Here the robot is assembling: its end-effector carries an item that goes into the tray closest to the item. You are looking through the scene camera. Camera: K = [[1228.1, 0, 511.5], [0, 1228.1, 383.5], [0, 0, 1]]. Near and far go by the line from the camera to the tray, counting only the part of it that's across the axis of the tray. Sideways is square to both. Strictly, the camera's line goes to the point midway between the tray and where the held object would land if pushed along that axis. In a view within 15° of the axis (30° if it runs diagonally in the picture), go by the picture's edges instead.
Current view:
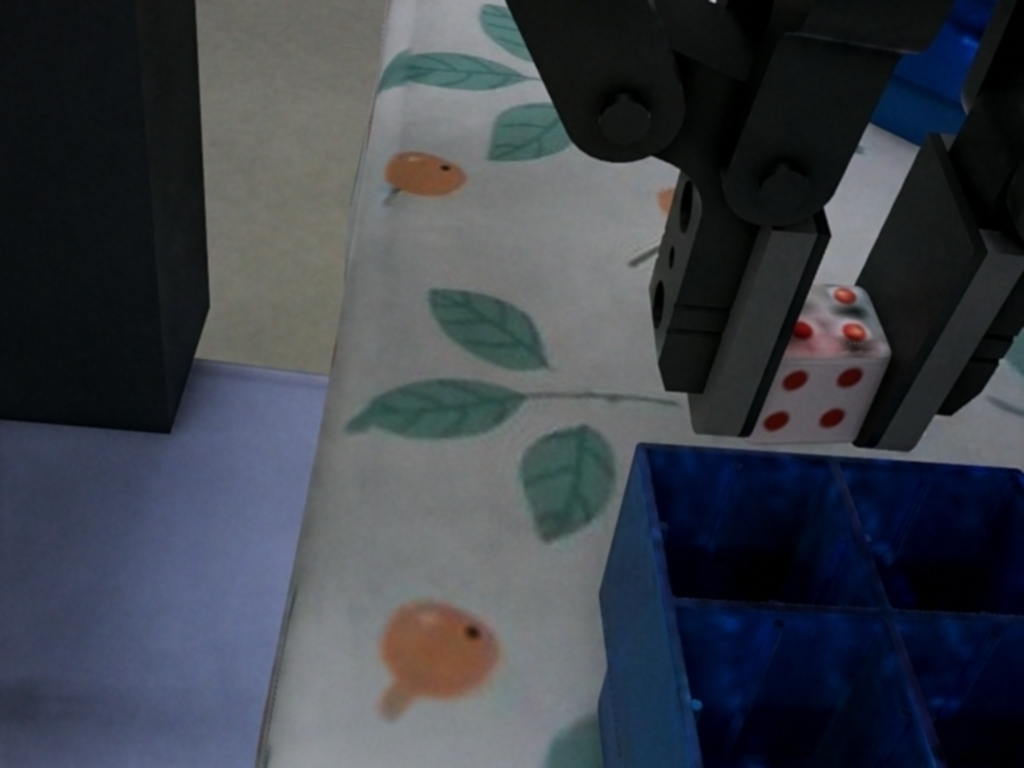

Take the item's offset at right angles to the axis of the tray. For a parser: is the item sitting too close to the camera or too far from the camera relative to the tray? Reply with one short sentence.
It is too far from the camera.

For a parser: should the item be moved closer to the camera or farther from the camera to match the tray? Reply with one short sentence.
It should be moved closer to the camera.

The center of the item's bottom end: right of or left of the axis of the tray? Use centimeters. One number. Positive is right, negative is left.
-0.1

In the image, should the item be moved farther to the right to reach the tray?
Yes

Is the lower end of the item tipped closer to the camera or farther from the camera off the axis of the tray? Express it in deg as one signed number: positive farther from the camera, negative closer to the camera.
0

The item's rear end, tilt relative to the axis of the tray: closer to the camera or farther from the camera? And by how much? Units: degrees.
0°
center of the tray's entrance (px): (757, 523)
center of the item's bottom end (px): (787, 410)
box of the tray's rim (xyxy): [646, 448, 881, 607]
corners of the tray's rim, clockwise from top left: (646, 448), (831, 459), (881, 607), (672, 597)
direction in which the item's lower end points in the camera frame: [-0.13, 0.75, 0.65]
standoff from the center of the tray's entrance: 1.8 cm
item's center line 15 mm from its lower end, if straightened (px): (818, 324)
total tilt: 1°
